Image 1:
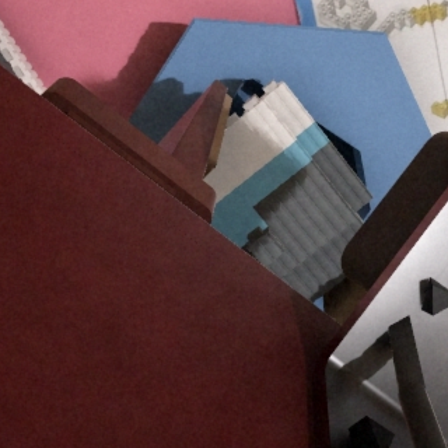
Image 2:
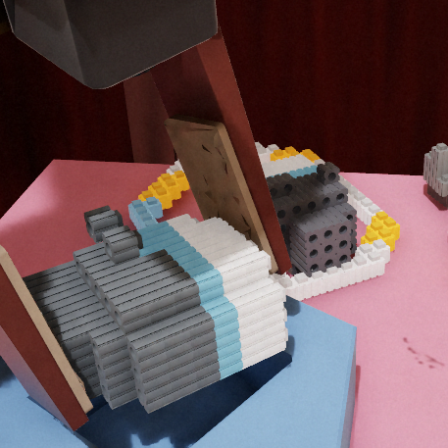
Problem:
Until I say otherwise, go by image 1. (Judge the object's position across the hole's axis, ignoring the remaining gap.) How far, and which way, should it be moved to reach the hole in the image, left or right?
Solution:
1.8 mm right
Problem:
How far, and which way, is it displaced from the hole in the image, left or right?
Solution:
1.8 mm left
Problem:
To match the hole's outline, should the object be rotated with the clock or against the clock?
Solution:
against
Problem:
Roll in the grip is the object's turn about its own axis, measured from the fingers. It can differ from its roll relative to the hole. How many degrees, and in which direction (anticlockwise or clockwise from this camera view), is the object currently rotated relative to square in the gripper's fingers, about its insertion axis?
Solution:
11°, clockwise
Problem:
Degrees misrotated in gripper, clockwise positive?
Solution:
+11°
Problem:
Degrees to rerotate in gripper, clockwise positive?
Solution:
-11°
